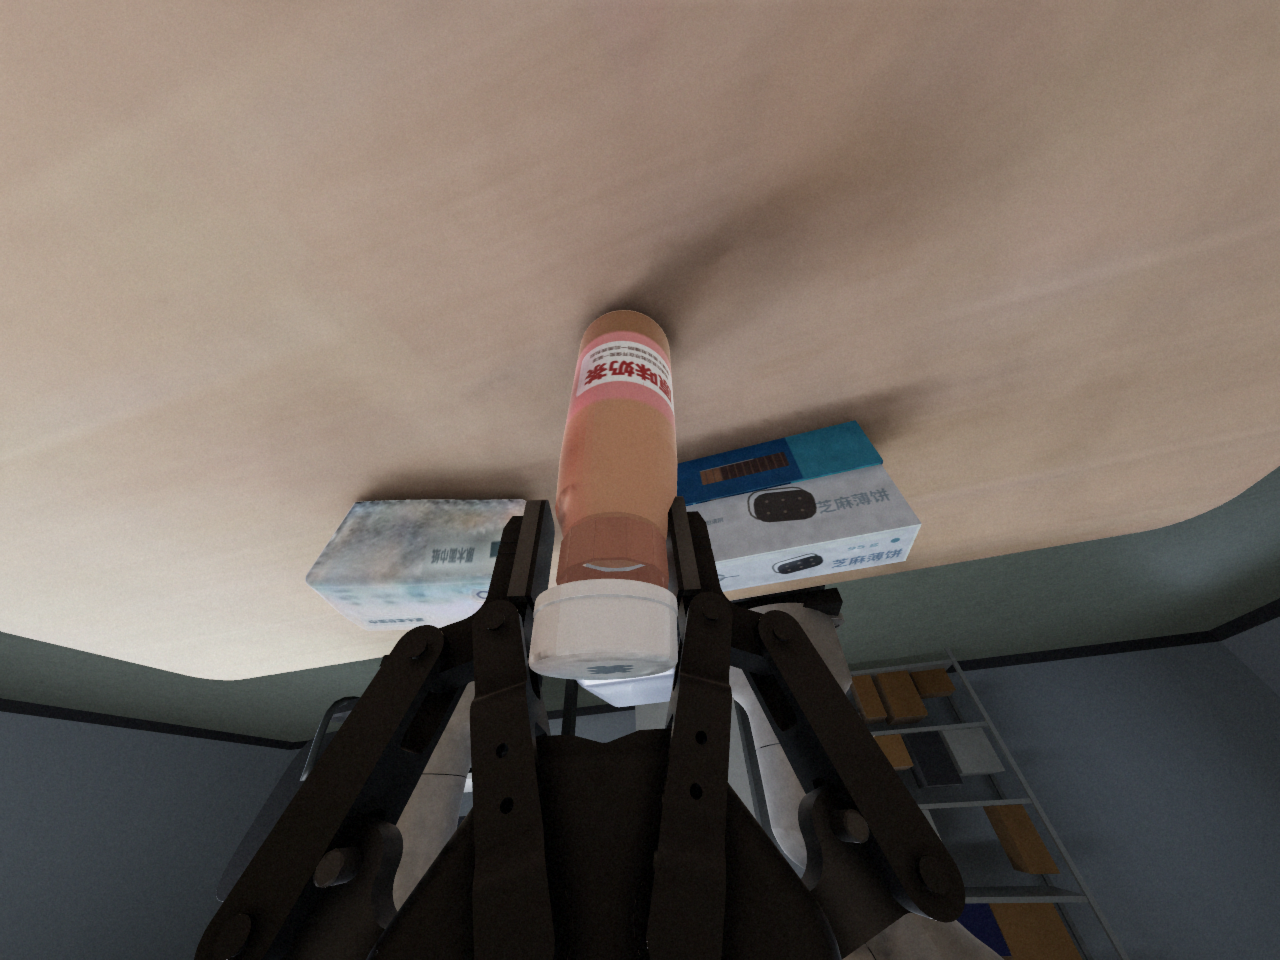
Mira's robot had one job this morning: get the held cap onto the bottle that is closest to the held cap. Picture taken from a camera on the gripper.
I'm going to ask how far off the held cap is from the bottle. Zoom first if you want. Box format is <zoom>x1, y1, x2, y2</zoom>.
<zoom>500, 470, 710, 680</zoom>
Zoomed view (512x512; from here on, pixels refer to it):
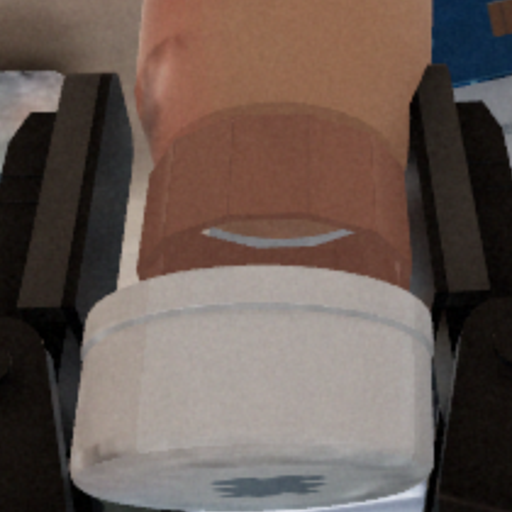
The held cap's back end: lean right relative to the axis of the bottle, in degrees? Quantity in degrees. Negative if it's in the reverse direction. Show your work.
Leading end at [261, 326]
10 mm back along its center line: [259, 415]
If it were straight, that would be at [259, 412]
The difference has a component of 0.0 px right
At about 8.89 px/mm, that's 0.0 / 8.89 = 0.0 mm
Its back end leans asin(0.0 / 10) = 0° that way
So: 0
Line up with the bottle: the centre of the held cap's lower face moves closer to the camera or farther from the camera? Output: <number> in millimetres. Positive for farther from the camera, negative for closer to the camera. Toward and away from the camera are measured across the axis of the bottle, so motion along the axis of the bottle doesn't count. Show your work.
Leading end at [261, 326], bottle at [276, 286]
Gap along the axis ≈ 6.6 mm
Pushed straight on, it lands at [262, 276]
Its miss has a component of 9.8 px closer to the camera
Scale that way ≈ 3.77 px/mm
Offset = 9.8 / 3.77 = 2.6 mm
So: +2.6
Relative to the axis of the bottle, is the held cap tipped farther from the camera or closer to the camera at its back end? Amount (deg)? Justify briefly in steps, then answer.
Leading end at [261, 326]
10 mm back along its center line: [259, 415]
If it were straight, that would be at [259, 412]
The difference has a component of 4.0 px farther from the camera
At about 3.26 px/mm, that's 4.0 / 3.26 = 1.2 mm
Its back end leans asin(1.2 / 10) = 7° that way, so its leading end points closer to the camera
So: farther, 7 deg
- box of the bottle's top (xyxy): [136, 214, 412, 343]
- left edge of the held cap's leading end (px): [87, 328]
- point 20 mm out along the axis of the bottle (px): [274, 451]
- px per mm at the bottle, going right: 7.9
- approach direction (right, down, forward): [-0.04, -0.73, 0.68]
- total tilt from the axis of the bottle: 7 deg
